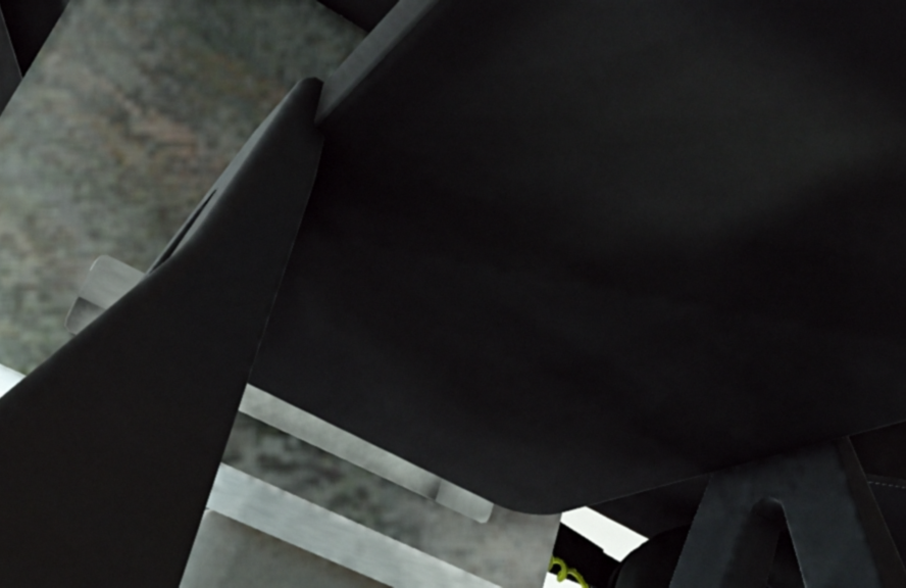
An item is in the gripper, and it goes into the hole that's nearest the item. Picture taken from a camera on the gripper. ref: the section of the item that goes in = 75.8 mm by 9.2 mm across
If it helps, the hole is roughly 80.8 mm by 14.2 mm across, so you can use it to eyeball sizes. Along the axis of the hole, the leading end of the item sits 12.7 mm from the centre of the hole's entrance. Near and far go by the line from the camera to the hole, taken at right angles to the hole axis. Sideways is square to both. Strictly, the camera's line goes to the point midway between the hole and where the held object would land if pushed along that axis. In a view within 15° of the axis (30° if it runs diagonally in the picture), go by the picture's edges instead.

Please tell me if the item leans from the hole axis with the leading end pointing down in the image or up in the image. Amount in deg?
1° down
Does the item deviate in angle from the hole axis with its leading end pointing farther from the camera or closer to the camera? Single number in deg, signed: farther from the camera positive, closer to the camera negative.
-6
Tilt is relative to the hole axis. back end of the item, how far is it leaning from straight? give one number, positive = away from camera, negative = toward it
+6°
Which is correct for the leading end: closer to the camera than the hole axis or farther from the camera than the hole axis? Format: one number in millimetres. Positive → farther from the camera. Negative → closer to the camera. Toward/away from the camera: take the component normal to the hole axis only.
1
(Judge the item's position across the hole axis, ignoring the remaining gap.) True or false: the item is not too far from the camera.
False
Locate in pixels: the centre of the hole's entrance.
(303, 395)
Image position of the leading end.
(350, 407)
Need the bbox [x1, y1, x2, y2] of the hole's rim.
[60, 251, 508, 525]
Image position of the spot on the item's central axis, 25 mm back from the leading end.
(431, 364)
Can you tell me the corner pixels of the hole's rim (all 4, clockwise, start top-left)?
(99, 251), (508, 453), (487, 525), (60, 327)
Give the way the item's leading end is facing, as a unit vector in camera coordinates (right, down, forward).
[-0.52, 0.33, 0.79]
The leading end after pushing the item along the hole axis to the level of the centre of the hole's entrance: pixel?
(320, 420)
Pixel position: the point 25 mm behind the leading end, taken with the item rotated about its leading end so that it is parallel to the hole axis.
(419, 375)
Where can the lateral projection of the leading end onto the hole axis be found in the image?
(332, 380)
